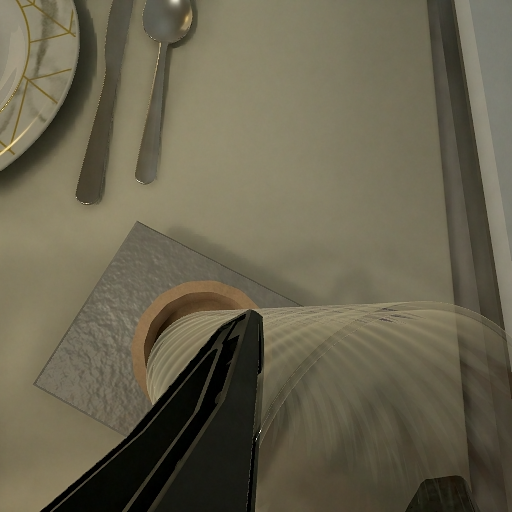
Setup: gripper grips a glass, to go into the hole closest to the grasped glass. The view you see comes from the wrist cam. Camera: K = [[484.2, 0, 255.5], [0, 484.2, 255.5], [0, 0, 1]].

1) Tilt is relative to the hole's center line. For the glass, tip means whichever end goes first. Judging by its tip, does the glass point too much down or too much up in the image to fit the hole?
up

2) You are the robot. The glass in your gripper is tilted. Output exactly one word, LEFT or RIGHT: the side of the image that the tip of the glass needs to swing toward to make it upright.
RIGHT

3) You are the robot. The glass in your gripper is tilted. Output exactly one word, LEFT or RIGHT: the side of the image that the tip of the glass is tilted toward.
LEFT

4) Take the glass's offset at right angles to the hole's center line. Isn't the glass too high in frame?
No

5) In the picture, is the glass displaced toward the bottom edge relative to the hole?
Yes

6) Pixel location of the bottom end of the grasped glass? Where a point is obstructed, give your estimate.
(205, 370)

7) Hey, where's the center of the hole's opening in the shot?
(202, 348)

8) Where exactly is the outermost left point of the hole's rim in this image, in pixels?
(143, 348)

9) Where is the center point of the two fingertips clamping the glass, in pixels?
(351, 412)

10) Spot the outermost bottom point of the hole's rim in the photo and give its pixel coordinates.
(200, 409)

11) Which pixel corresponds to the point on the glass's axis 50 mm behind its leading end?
(243, 394)

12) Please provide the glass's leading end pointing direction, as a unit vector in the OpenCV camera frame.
[-0.39, 0.03, 0.92]

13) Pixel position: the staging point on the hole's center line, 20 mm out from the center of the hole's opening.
(200, 344)

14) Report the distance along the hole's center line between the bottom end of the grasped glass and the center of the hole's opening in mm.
Can't tell exactly when looking along the axis: probably 16 to 44 mm. A side view would settle it.

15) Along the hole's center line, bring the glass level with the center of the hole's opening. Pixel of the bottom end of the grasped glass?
(207, 373)
